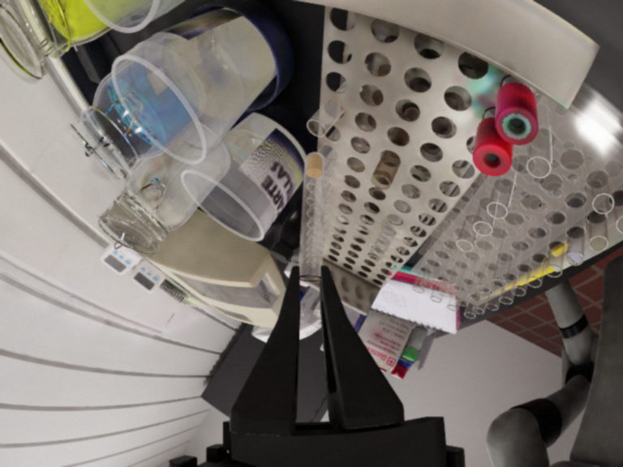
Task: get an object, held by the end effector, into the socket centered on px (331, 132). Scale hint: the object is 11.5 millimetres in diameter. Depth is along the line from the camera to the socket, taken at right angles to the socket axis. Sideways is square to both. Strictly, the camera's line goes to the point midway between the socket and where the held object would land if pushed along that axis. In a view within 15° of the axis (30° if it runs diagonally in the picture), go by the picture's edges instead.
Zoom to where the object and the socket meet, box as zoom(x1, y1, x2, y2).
zoom(250, 90, 370, 210)
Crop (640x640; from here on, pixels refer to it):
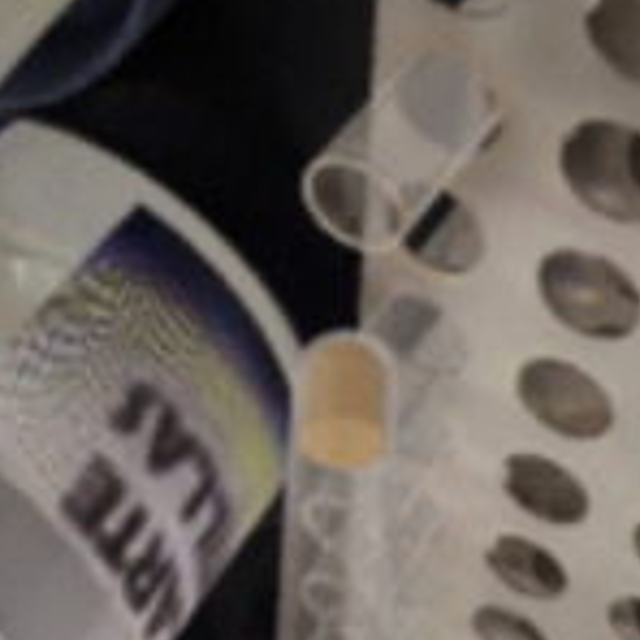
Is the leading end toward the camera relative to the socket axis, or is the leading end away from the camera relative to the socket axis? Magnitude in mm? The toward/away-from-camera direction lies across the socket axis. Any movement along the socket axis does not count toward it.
away, 7 mm
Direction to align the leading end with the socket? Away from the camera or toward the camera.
toward
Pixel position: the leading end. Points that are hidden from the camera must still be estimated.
(347, 341)
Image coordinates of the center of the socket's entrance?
(433, 228)
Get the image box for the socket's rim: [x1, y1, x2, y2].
[383, 182, 483, 272]
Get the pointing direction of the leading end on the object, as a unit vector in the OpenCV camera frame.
[0.04, -0.92, 0.38]
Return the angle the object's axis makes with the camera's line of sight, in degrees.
51.6°
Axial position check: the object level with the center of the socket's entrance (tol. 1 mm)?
no
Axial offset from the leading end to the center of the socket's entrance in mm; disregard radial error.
15 mm
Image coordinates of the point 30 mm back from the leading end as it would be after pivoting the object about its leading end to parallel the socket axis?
(202, 530)
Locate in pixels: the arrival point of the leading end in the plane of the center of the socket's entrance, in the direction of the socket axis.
(411, 259)
